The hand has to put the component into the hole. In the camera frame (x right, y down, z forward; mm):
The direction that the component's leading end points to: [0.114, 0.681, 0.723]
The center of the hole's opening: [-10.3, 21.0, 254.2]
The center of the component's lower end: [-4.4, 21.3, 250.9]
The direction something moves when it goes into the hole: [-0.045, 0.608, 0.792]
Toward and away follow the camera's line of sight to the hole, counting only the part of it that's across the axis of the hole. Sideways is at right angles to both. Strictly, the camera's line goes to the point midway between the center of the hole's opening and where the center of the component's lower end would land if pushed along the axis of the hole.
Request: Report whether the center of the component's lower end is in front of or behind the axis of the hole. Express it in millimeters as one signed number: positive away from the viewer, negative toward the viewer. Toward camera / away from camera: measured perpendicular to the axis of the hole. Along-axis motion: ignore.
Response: -2
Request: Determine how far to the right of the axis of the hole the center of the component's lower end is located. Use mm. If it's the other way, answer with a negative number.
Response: 6
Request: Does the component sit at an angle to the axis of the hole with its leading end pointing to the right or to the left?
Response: right
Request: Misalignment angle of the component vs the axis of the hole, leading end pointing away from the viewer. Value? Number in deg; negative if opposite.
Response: -6
